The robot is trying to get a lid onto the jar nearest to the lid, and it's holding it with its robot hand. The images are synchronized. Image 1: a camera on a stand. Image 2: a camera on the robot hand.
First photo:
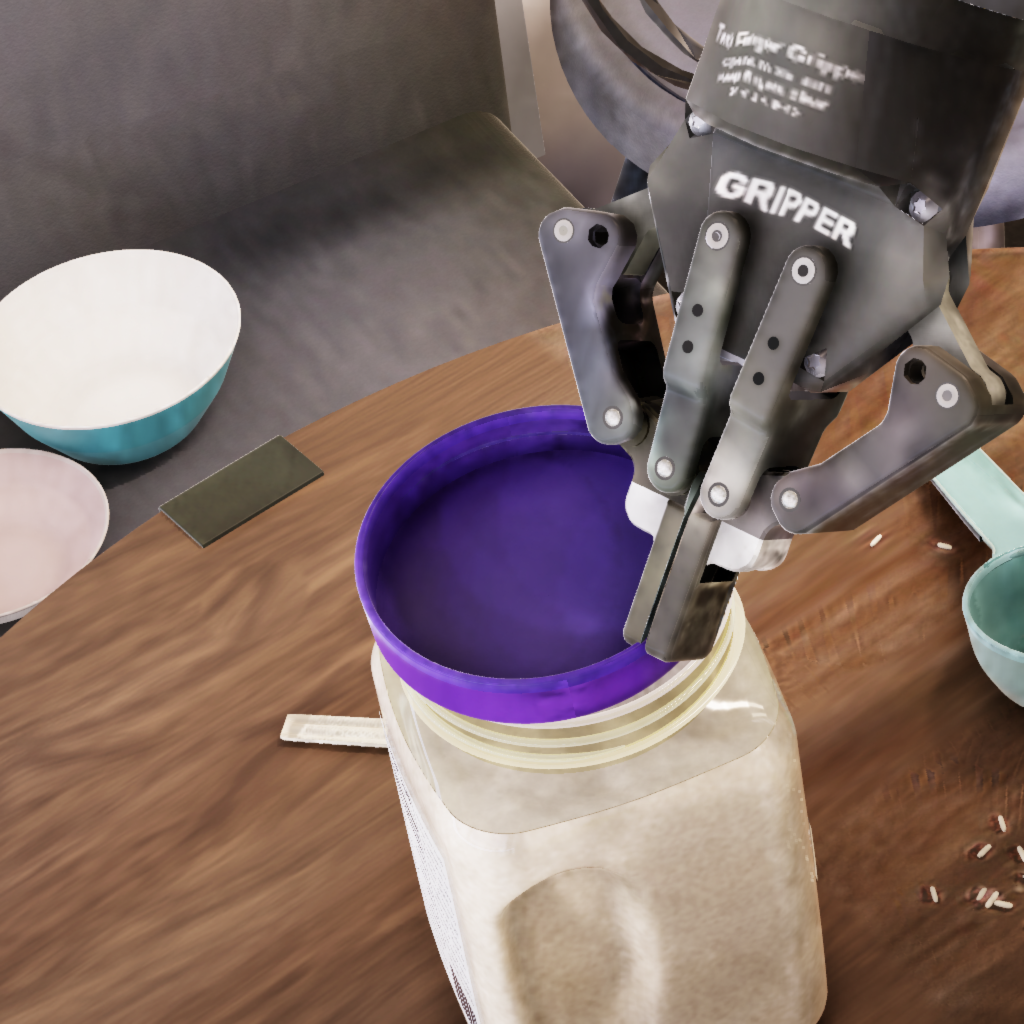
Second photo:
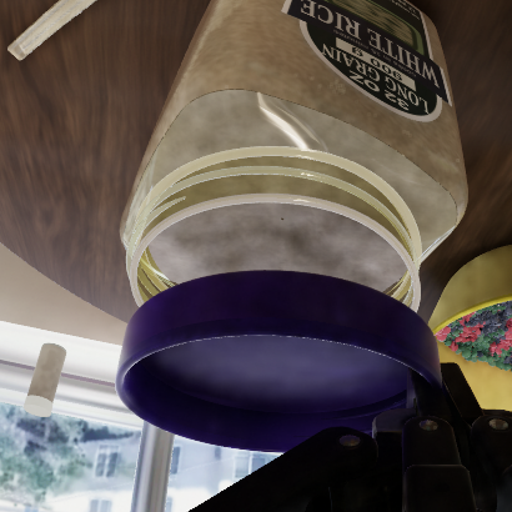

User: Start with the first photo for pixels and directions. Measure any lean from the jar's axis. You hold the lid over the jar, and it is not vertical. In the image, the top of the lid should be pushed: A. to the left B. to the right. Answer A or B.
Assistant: B
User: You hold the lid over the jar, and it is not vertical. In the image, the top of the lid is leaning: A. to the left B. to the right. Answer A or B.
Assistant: A
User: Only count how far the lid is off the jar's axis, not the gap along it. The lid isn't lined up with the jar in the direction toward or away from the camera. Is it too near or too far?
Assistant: Too near
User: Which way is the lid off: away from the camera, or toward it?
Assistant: toward
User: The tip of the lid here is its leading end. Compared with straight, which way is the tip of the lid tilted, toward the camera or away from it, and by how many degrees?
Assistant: Away from the camera, 3.8°
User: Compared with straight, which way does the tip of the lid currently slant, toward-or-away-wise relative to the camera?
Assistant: Away from the camera
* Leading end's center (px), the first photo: [545, 583]
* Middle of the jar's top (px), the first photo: [562, 598]
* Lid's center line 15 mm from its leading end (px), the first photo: [536, 544]
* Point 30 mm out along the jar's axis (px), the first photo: [547, 514]
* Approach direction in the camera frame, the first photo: [0.14, 0.72, 0.68]
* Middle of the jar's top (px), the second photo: [273, 301]
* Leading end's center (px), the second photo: [282, 355]
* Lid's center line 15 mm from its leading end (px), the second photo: [279, 402]
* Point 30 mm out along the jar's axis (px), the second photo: [264, 392]
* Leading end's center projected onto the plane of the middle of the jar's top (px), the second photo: [285, 316]
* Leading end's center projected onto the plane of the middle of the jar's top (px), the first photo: [552, 621]
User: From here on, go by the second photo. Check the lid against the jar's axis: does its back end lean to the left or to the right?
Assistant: Right
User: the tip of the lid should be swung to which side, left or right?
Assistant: right
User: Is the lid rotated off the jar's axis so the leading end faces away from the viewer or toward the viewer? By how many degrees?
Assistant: Toward, 3.8 degrees
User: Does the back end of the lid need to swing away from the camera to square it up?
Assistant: No
